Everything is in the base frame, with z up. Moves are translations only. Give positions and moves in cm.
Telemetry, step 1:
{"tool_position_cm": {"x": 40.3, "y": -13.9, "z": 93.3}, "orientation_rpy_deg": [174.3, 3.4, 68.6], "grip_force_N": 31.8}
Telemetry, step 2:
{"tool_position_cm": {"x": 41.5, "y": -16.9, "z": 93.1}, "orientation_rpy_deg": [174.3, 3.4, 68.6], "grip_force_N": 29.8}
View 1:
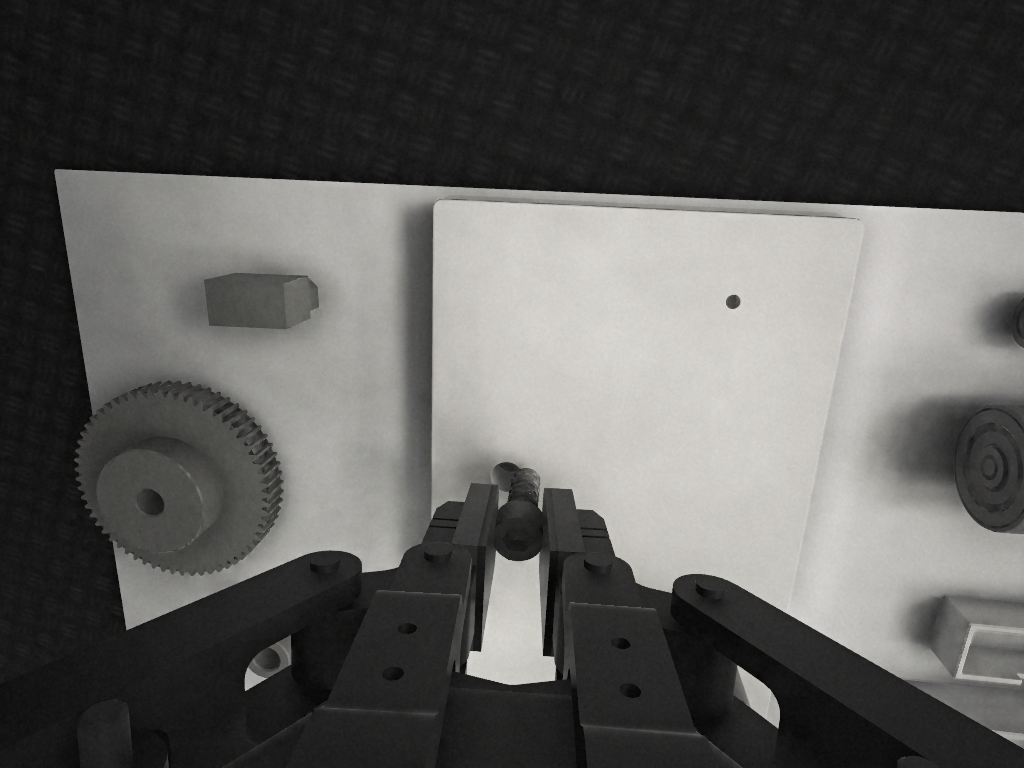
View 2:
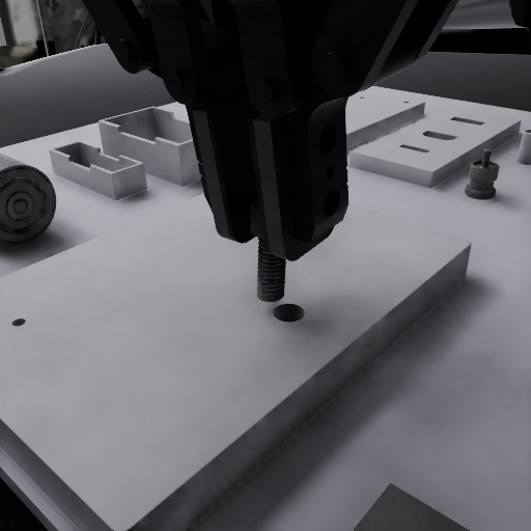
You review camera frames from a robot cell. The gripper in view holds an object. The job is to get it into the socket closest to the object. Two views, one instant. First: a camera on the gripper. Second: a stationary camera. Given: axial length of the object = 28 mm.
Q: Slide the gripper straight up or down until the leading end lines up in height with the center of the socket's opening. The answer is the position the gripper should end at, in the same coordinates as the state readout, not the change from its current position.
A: {"x": 41.5, "y": -16.9, "z": 92.7}
